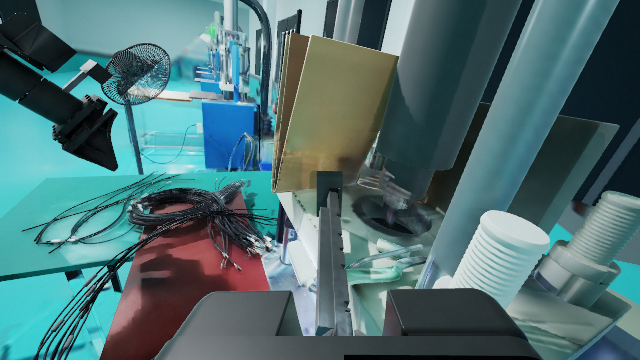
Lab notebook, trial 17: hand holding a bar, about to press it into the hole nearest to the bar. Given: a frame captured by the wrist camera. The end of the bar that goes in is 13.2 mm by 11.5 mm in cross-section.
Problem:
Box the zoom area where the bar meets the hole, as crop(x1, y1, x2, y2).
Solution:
crop(270, 150, 370, 250)
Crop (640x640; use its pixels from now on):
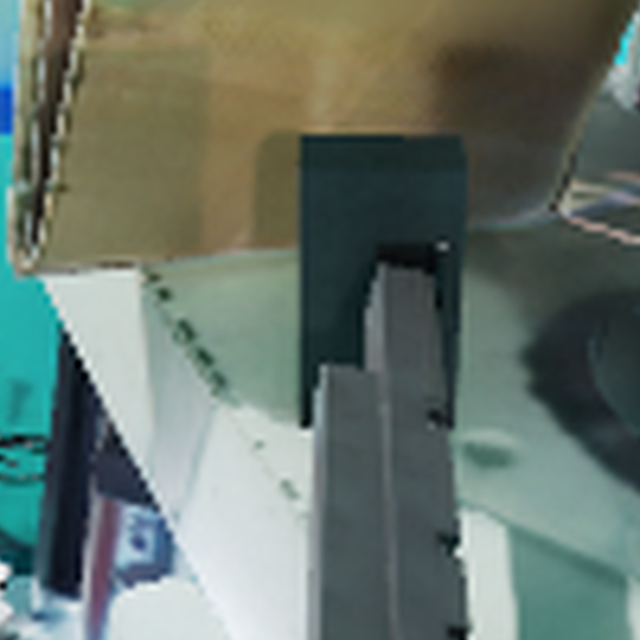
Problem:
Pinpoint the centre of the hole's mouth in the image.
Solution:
(409, 278)
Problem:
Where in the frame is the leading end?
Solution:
(398, 295)
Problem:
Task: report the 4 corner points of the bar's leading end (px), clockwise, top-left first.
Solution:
(379, 262), (433, 273), (418, 327), (364, 317)
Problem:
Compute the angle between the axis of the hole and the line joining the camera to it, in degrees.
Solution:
27.9°
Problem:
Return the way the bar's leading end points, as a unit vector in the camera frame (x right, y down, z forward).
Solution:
[0.01, -0.42, 0.91]
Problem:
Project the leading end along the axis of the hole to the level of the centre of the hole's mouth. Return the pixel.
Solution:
(396, 267)
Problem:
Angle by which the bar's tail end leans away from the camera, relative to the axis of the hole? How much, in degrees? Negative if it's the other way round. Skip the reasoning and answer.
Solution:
+0.6
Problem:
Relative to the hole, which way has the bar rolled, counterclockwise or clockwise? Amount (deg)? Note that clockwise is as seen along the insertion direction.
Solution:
Hard to tell from this view: somewhere between 23.0° clockwise and 5.0° counterclockwise. A closer look or another angle would help.
